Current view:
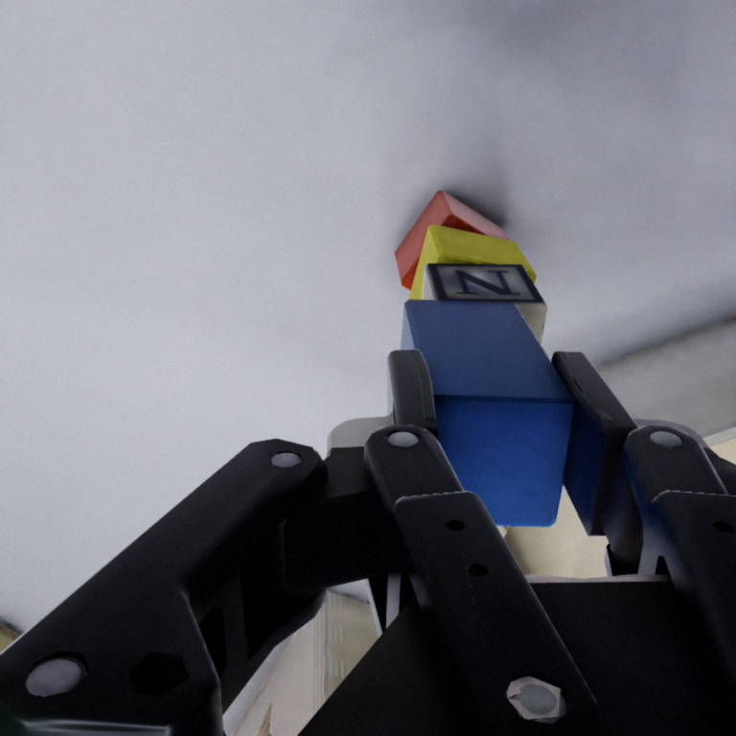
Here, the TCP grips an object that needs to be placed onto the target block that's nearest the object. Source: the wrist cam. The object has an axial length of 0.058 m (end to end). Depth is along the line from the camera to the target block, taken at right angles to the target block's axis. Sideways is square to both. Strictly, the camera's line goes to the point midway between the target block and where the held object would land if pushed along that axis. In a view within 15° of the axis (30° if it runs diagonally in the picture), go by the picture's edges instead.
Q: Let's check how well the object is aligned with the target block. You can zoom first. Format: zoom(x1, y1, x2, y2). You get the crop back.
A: zoom(330, 220, 690, 580)
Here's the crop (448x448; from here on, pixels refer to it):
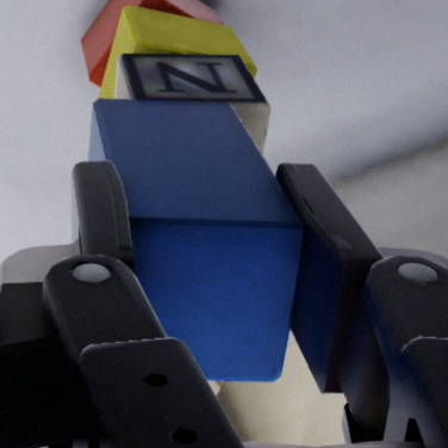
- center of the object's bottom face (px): (156, 165)
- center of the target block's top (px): (195, 165)
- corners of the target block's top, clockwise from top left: (133, 100), (273, 103), (253, 225), (121, 224)
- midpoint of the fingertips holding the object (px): (190, 211)
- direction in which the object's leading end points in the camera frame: [-0.03, -0.40, 0.92]
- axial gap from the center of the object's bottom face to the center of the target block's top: 0.0042 m
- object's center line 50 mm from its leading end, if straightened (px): (200, 303)
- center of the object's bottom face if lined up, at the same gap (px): (198, 174)
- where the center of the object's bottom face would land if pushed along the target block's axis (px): (153, 156)

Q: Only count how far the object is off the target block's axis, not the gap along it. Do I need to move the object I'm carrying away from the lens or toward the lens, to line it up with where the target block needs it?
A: I need to move it away from the lens.

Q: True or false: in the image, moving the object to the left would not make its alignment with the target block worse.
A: False

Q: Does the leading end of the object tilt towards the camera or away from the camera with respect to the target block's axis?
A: away

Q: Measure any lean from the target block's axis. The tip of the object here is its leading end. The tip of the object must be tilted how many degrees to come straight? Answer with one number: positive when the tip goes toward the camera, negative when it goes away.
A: +5°

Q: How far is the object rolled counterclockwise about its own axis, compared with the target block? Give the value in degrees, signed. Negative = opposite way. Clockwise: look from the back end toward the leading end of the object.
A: -1

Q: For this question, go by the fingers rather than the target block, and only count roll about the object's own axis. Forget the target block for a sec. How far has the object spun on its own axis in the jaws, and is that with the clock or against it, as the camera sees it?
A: 2 degrees with the clock

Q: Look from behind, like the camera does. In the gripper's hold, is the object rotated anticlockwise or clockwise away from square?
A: It's rotated clockwise by 2 degrees.
